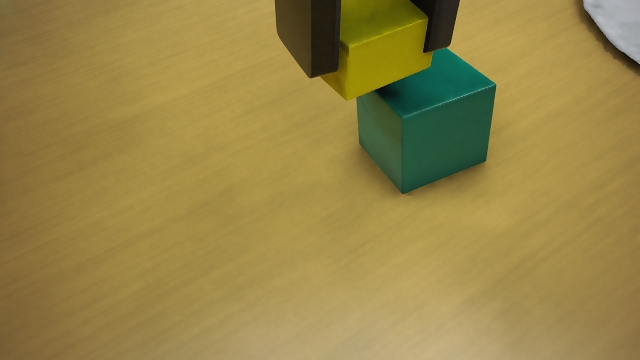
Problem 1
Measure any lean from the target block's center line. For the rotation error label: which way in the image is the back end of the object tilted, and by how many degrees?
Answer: Right, 5.8°

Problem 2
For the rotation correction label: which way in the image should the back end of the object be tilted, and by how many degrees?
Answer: Left, 5.8°

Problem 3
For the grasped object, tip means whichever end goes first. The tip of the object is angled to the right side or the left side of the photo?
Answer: It is angled to the left side.

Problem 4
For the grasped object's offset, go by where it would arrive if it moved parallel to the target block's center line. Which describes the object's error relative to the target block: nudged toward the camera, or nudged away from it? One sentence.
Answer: It's nudged toward the camera.

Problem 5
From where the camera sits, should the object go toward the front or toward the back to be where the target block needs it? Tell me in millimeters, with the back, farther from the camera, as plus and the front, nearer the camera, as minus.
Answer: +10.3 mm

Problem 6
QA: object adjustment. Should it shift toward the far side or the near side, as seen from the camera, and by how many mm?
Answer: Far side, 10.3 mm

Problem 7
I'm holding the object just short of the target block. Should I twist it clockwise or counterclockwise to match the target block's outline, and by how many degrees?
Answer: Clockwise, 8.5 degrees.

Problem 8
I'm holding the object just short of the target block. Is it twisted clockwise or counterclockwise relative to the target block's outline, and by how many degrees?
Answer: Counterclockwise, 8.5 degrees.

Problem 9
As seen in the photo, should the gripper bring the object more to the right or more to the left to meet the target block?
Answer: It should bring it more to the right.

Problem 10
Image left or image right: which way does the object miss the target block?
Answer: Image left

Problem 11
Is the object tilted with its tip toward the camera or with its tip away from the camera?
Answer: It's tilted 3.3° with its tip away from the camera.

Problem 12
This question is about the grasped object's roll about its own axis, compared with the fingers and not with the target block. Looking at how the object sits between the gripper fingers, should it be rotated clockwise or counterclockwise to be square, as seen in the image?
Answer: Clockwise
